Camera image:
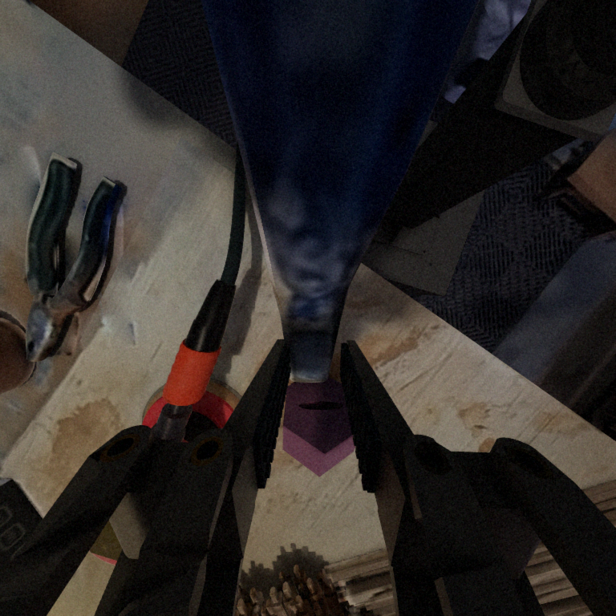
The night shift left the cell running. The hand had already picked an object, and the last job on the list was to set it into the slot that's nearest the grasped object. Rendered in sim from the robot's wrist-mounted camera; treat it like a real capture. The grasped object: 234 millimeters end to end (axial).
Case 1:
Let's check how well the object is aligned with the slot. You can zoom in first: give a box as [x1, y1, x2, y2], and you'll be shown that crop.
[210, 240, 400, 430]
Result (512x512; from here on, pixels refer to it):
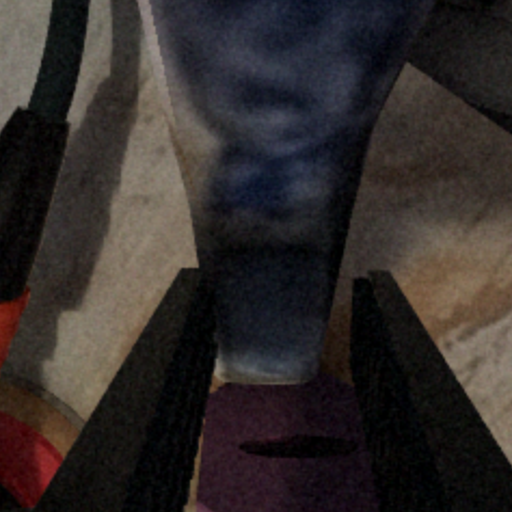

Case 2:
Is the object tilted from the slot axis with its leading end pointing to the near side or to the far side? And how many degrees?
Far side, 20°

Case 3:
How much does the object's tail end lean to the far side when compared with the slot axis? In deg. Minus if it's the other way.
-20

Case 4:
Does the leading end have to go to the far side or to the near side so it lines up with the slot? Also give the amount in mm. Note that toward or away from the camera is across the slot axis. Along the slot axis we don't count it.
Near side, 10.8 mm

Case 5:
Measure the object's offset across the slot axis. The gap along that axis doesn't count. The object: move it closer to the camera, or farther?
Closer

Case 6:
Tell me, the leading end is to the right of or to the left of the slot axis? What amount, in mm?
Left, 11.6 mm
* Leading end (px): (264, 382)
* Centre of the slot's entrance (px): (300, 446)
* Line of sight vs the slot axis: 33°
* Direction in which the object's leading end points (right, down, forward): [-0.04, 0.64, 0.77]
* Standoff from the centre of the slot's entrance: 9.0 mm
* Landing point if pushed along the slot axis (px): (262, 403)
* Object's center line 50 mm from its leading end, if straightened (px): (280, 235)
